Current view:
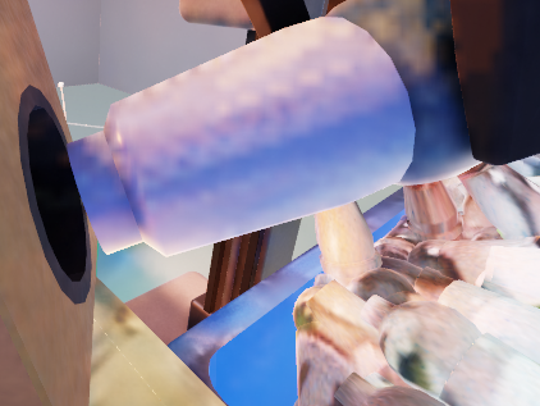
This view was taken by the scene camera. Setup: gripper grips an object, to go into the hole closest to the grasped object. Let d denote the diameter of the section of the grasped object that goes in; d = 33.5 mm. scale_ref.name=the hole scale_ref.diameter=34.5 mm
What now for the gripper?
Tilt the object's rear end 6 degrees toward the bottom of the picture and 5 degrees toward the viewer, pivoting on its leading end. Shift the object 2.4 mm toward the top of the picture and 1.9 mm away from the viewer. Then push it straight in.
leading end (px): (87, 198)
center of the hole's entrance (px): (61, 191)
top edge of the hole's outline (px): (41, 106)
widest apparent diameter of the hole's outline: 181 px
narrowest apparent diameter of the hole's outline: 43 px
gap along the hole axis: 5.1 mm
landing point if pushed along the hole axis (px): (61, 204)
